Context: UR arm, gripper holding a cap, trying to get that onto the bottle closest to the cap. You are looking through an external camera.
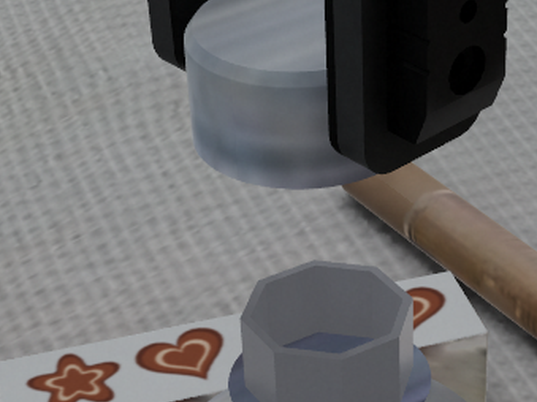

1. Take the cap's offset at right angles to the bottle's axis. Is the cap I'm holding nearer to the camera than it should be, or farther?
It's nearer than it should be.

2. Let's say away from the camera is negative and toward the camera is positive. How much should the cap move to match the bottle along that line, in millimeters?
-1.2 mm

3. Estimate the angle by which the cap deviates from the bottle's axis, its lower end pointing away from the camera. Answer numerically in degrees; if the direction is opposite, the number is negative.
-1.0
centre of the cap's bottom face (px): (305, 130)
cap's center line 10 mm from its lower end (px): (302, 65)
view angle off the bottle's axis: 54.0 deg
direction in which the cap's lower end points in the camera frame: [0.02, 0.81, 0.59]
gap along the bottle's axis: 31.3 mm
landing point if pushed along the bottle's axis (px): (314, 313)
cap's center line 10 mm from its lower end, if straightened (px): (302, 66)
